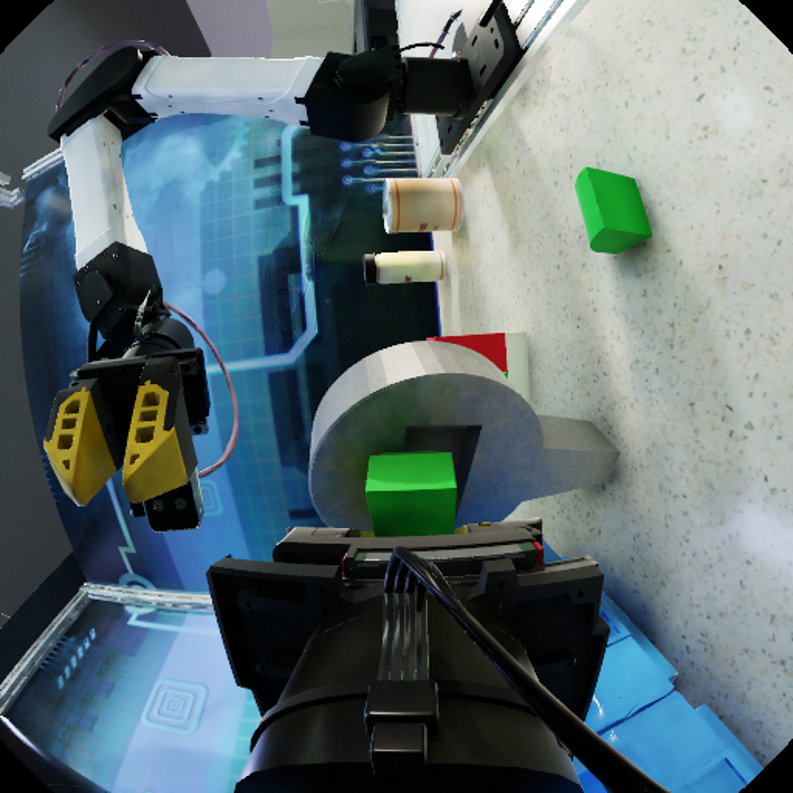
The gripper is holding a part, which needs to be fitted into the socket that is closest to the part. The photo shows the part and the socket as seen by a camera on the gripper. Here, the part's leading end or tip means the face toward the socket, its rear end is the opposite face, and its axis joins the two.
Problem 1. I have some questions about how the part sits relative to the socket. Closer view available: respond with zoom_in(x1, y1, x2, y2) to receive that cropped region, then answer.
zoom_in(280, 400, 500, 620)
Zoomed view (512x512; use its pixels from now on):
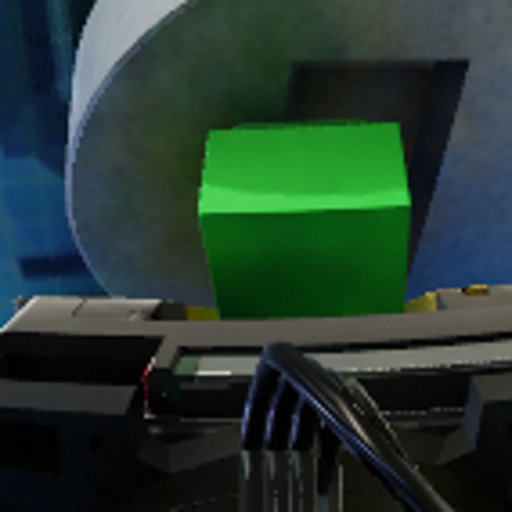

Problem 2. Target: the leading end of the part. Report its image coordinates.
(311, 233)

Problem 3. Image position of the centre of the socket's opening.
(355, 197)

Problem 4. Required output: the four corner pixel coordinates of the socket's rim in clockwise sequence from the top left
(292, 60), (470, 59), (402, 297), (258, 306)

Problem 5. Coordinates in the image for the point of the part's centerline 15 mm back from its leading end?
(312, 293)

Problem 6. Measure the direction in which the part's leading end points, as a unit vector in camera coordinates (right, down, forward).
[0.02, -0.53, 0.85]

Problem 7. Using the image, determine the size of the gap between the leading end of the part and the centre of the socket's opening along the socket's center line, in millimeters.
3.0 mm

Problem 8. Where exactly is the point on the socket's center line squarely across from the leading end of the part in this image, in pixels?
(359, 207)

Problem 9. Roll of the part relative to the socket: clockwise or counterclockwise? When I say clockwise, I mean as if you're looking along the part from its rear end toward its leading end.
counterclockwise

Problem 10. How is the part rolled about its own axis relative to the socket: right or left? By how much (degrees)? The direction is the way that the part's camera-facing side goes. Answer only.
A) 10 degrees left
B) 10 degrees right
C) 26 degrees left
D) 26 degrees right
A

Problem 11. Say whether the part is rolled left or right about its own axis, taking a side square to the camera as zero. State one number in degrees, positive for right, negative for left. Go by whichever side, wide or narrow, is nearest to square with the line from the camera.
-2

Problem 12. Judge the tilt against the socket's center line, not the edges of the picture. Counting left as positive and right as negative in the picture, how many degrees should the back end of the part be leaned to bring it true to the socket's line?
-10°

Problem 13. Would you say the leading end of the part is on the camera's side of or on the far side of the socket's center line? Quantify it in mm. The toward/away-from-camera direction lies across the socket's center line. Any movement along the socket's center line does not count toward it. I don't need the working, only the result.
far side, 3.3 mm

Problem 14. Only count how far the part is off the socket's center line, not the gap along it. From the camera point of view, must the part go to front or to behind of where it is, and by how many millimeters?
To front, 3.3 mm
